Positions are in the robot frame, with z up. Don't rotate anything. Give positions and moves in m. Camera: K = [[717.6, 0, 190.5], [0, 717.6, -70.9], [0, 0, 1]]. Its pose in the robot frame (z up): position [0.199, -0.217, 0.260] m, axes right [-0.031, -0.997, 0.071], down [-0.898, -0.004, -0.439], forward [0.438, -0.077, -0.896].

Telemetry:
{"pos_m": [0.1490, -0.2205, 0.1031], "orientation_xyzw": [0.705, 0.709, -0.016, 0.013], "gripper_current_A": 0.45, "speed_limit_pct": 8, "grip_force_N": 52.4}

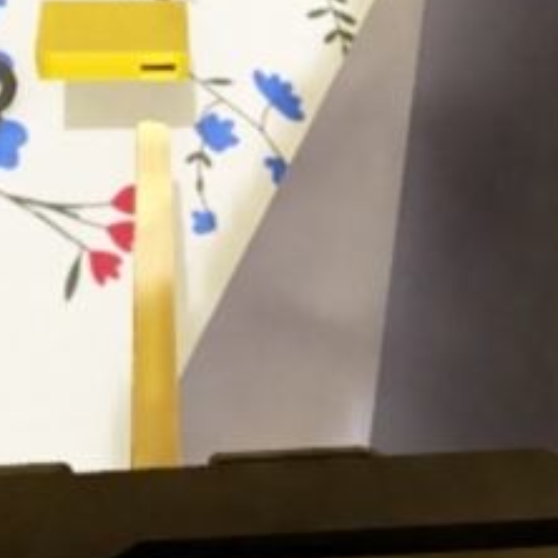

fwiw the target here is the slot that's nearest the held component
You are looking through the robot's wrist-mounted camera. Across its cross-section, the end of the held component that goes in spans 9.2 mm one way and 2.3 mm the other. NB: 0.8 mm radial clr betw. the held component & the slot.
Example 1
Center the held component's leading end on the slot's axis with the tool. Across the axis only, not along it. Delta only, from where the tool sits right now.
[0.0010, -0.0020, 0.0026]
